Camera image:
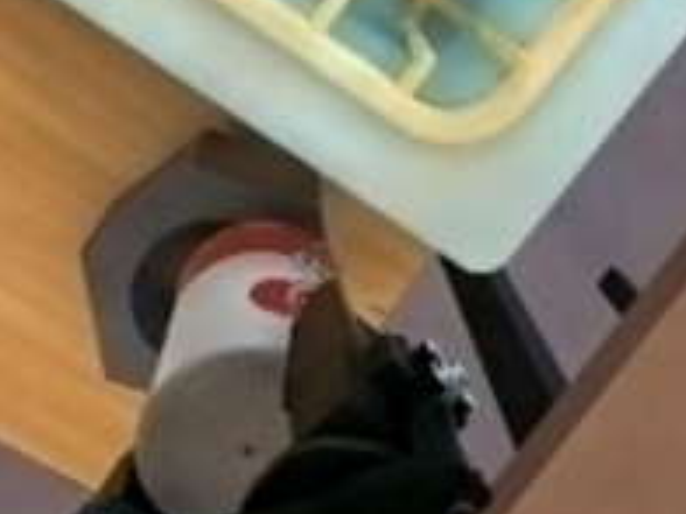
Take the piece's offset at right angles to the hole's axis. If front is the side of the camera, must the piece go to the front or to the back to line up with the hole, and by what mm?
To the back, 9.5 mm.
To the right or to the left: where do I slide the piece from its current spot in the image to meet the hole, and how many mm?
To the left, 13.8 mm
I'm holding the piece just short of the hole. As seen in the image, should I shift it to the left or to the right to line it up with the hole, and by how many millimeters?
To the left, 13.8 mm
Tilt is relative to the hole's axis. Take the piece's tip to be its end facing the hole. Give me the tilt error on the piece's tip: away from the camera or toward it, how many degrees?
Toward the camera, 4°
